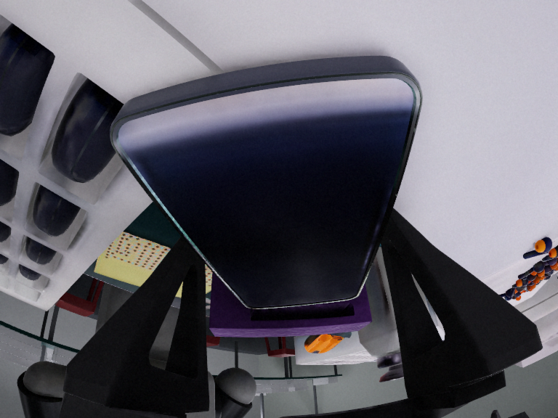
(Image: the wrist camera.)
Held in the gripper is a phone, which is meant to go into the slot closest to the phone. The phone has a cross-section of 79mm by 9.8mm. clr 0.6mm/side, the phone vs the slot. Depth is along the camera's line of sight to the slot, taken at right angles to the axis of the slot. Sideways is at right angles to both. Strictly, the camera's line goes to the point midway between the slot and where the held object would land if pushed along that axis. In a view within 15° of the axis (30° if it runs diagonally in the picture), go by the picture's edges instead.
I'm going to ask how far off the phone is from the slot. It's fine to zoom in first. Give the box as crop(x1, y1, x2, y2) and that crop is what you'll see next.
crop(180, 0, 520, 340)
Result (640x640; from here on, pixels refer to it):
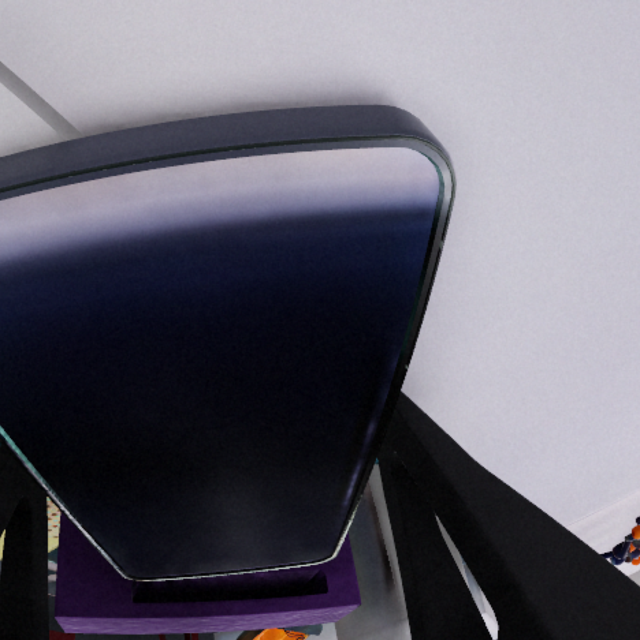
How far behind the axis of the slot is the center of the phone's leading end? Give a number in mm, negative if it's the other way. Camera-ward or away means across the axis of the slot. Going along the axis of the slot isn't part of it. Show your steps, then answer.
Leading end at (230, 563), slot at (232, 587)
Gap along the axis ≈ 16.1 mm
Pushed straight in, it lands at (223, 576)
Its miss has a component of 6.3 px away from the viewer
Scale that way ≈ 2.32 px/mm
Offset = 6.3 / 2.32 = 2.7 mm
Answer: 2.7
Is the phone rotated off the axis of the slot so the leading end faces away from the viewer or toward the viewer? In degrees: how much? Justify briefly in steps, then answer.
Leading end at (230, 563)
50 mm back along its center line: (219, 515)
If it were straight, that would be at (256, 508)
The difference has a component of 22.1 px toward the viewer
At about 3.09 px/mm, that's 22.1 / 3.09 = 7.2 mm
Its back end leans asin(7.2 / 50) = 8° that way, so its leading end points away from the viewer
Answer: 8° away
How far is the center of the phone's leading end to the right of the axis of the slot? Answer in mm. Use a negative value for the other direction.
-5.3
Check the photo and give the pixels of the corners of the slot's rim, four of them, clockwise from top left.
(131, 576), (324, 568), (328, 593), (131, 602)
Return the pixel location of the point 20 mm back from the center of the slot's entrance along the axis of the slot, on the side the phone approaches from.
(241, 572)
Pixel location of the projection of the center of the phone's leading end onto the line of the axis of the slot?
(239, 575)
